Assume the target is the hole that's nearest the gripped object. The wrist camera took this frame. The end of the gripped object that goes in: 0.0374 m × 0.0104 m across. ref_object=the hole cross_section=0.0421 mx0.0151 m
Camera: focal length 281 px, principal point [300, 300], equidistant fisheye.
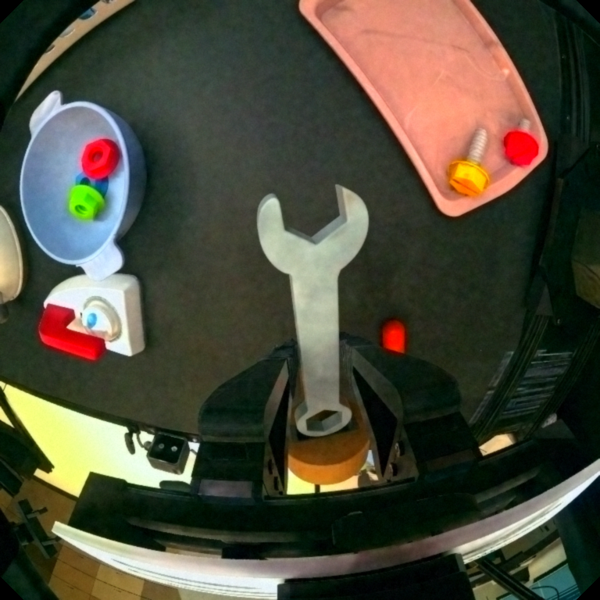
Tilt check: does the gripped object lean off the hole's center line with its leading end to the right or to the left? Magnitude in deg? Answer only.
0°
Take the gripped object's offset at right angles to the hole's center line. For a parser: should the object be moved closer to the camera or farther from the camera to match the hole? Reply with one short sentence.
It should be moved farther from the camera.
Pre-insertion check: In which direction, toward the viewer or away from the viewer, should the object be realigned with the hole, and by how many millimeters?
Away from the viewer, 4 mm
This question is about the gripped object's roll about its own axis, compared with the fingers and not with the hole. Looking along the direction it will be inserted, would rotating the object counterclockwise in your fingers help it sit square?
No
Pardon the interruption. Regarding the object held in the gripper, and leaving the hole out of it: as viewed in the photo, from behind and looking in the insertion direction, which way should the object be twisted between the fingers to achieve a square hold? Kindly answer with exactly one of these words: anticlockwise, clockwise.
clockwise
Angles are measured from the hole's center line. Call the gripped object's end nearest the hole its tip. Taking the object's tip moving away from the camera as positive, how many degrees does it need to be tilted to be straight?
-8°
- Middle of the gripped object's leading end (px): [324, 429]
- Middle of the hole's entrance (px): [324, 427]
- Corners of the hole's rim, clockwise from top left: [294, 425], [348, 414], [354, 428], [298, 440]
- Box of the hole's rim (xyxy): [294, 414, 354, 440]
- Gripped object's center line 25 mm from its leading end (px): [322, 410]
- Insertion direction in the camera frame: [0.11, 0.90, 0.42]
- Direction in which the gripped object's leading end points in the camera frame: [0.10, 0.84, 0.54]
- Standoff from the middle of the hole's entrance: 3 mm
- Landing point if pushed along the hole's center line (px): [324, 432]
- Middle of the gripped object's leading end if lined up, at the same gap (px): [324, 425]
